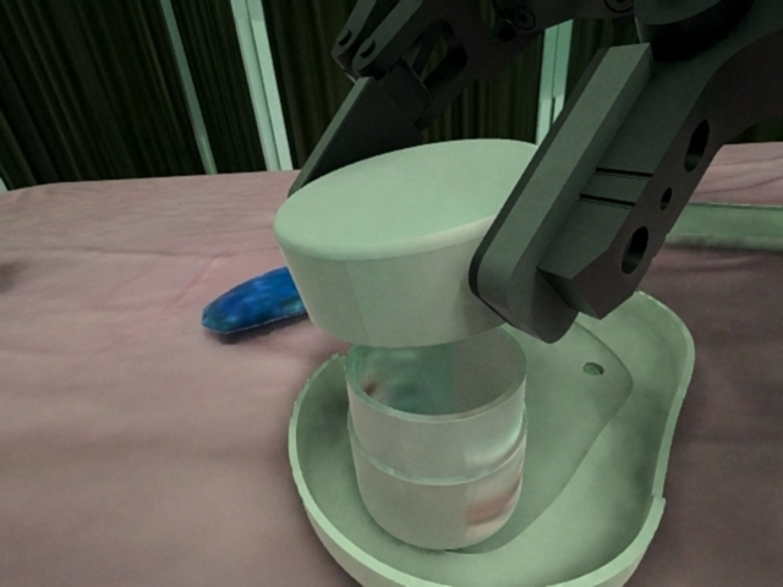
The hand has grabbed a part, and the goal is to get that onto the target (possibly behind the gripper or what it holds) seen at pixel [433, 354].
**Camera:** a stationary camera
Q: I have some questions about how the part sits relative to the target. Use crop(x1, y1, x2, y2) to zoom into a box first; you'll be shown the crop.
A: crop(260, 60, 670, 470)
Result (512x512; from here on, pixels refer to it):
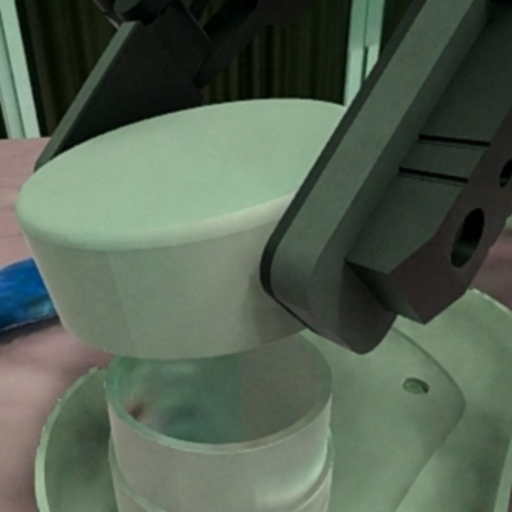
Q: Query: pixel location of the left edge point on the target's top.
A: (104, 371)
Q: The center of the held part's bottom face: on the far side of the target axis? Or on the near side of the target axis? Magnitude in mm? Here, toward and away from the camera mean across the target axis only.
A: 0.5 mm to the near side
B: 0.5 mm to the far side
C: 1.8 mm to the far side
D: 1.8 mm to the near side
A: D
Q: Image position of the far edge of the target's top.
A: (212, 311)
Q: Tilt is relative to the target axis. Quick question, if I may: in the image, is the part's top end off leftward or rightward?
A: It is off 7° leftward.
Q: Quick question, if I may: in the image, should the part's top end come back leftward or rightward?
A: It should come back 7° rightward.
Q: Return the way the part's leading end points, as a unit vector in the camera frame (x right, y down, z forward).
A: [0.21, 0.82, 0.53]
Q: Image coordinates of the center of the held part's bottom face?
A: (205, 255)
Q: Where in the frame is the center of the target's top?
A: (215, 368)
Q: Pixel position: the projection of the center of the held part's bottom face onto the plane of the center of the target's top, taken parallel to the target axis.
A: (210, 373)
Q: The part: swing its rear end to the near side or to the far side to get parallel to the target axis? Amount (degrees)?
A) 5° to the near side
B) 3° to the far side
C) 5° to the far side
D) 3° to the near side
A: C
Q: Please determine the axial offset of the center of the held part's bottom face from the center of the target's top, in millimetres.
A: 25.9
